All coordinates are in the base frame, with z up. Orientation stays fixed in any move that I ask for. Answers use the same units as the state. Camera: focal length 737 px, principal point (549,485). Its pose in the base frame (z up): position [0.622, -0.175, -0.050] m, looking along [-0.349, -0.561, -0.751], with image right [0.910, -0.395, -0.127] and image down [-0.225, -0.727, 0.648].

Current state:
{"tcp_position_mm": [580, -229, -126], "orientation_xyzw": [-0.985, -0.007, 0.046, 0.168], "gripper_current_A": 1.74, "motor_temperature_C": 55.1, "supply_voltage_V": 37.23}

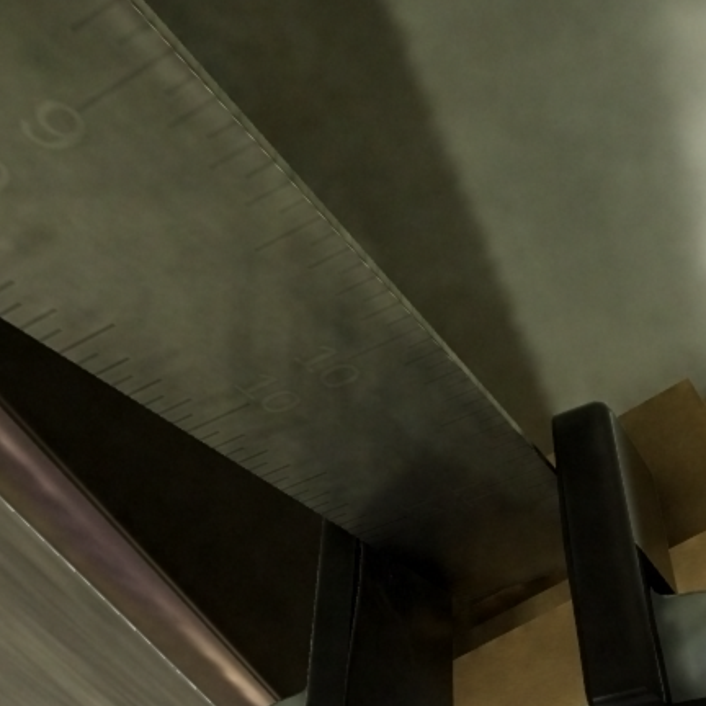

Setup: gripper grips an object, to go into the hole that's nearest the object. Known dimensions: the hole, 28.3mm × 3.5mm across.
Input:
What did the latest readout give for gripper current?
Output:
1.74 A
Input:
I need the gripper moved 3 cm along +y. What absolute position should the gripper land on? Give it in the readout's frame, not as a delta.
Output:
[580, -199, -126]
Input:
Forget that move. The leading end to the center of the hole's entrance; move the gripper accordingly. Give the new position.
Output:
[574, -231, -124]
